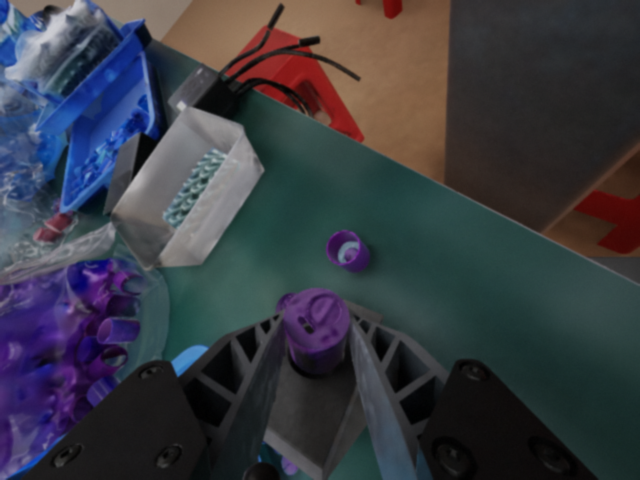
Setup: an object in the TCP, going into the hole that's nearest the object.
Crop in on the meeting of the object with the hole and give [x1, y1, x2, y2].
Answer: [230, 250, 390, 410]
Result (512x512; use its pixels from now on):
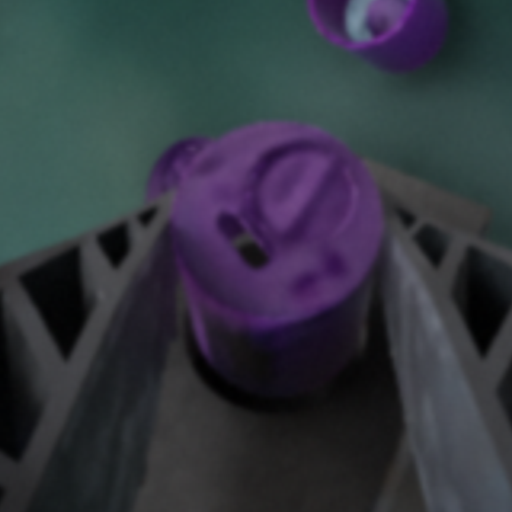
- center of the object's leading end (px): [279, 301]
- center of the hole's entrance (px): [274, 317]
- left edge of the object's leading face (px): [191, 304]
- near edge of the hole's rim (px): [276, 413]
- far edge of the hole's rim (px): [273, 239]
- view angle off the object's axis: 21°
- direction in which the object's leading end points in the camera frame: [0.00, 0.70, 0.72]
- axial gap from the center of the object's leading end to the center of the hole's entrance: 4.0 mm
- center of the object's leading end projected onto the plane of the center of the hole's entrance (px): [279, 315]
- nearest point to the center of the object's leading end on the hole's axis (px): [274, 303]
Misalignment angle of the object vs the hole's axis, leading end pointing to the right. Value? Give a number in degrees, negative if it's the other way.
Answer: 0
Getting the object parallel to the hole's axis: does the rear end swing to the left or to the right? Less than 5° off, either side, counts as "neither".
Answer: neither
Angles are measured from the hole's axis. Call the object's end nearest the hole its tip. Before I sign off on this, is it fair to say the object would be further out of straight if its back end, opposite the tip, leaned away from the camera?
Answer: No
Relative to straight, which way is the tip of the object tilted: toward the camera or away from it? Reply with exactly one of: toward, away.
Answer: away
